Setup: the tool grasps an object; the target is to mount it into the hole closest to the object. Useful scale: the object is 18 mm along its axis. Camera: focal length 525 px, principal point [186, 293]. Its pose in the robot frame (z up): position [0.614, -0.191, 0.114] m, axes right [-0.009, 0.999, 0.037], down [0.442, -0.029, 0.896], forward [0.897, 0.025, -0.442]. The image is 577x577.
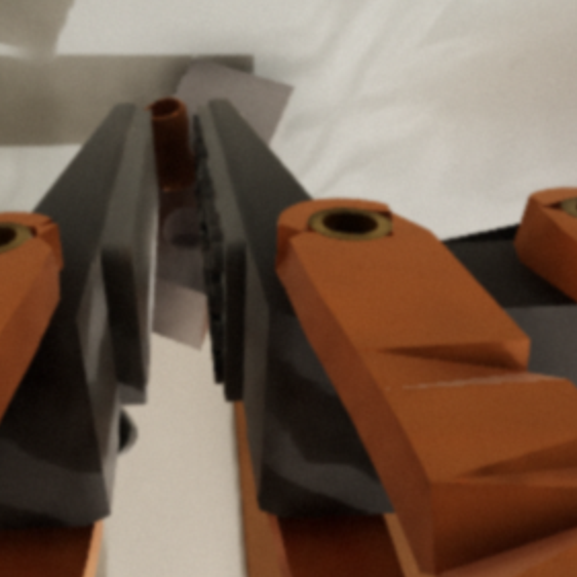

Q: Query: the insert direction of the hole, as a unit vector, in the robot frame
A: [1.00, 0.00, 0.00]
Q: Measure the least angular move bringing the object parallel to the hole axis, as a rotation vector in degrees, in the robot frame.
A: [0, 13, -8]
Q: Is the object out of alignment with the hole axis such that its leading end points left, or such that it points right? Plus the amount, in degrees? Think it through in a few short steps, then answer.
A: Leading end at [178, 181]
10 mm back along its center line: [170, 141]
If it were straight, that would be at [178, 149]
The difference has a component of 7.4 px left
At about 5.04 px/mm, that's 7.4 / 5.04 = 1.5 mm
Its rear end leans asin(1.5 / 10) = 9° that way, so its leading end points right
So: right, 9°
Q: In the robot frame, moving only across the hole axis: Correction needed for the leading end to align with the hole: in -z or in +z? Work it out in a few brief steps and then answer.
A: Move right ≈ 2.2 mm, along [0.00, 1.00, 0.04]
Move away from the camera ≈ -9.1 mm, along [0.00, 0.04, -1.00]
z: 2.2 × 0.04 + -9.1 × -1.0 = 9.2 mm
So: +z
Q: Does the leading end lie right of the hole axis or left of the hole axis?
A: left
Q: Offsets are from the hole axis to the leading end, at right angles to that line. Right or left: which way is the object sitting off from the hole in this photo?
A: left
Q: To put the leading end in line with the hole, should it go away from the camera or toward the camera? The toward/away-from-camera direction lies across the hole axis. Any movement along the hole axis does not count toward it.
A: toward
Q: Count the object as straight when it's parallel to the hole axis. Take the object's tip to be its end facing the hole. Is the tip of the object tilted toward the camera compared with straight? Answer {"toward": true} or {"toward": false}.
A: {"toward": true}
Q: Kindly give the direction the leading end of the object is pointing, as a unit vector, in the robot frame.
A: [0.96, 0.14, 0.23]
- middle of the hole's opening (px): [188, 226]
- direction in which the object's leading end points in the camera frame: [0.14, 0.63, 0.76]
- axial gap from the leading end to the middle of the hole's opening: 3.7 mm
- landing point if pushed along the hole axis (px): [178, 192]
